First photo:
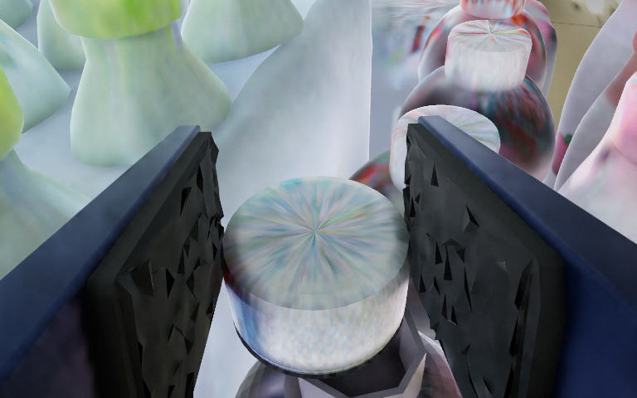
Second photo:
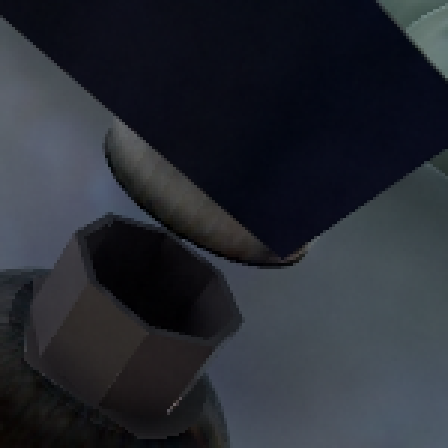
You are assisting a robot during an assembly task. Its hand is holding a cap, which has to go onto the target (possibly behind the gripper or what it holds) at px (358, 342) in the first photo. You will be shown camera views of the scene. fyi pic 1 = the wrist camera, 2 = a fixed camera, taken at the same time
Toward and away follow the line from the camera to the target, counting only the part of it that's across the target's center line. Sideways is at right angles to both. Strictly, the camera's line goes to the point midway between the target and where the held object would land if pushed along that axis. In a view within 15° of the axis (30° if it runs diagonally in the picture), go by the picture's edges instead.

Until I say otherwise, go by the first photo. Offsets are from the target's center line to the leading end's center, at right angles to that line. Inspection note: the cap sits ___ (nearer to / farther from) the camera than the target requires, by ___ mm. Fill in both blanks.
Farther from, 1 mm
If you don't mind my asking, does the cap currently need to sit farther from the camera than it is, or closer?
closer
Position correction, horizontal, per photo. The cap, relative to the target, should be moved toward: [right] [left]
Right
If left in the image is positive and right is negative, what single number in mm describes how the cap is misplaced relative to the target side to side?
+8 mm
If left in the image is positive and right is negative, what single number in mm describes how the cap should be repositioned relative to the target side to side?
-8 mm
